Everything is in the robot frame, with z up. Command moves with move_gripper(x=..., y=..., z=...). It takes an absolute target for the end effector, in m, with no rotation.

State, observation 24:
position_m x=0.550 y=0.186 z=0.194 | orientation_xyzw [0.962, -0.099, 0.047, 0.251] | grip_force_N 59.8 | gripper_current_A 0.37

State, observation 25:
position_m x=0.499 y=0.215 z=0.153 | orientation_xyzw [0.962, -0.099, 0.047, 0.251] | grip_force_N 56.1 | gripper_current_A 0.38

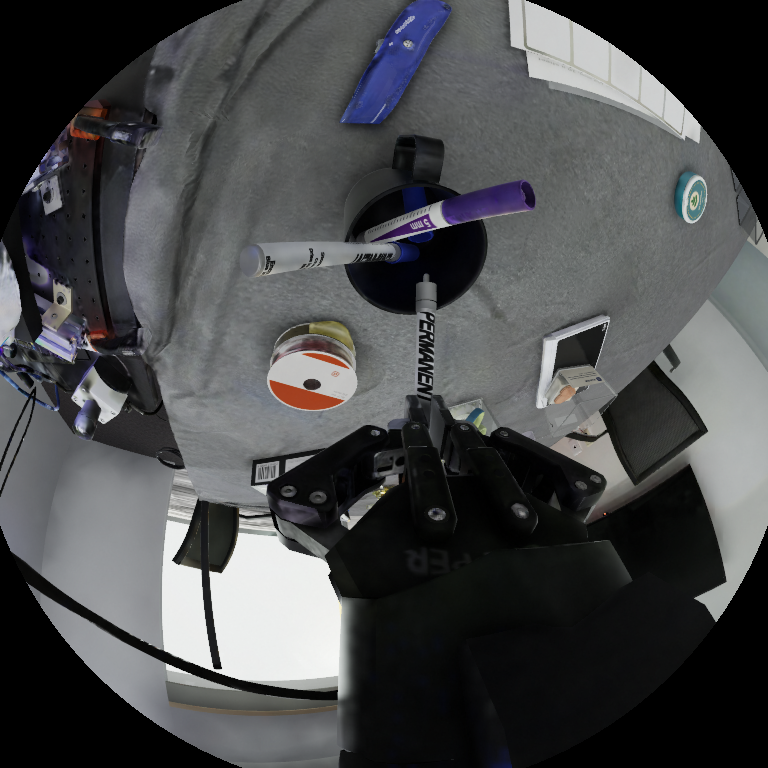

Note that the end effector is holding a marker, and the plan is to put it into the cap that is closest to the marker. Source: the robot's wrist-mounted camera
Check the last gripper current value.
0.38 A

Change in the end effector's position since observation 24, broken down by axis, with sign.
x=-0.051 y=0.029 z=-0.041

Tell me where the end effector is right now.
x=0.499 y=0.215 z=0.153

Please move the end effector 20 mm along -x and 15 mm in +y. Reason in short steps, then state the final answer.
Now at x=0.499 y=0.215 z=0.153
Move by x=-0.020 y=0.015 z=0.000
x: 0.499 - 0.020 = 0.479
y: 0.215 + 0.015 = 0.230
z: 0.153 + 0.000 = 0.153
So: move_gripper(x=0.479, y=0.230, z=0.153)
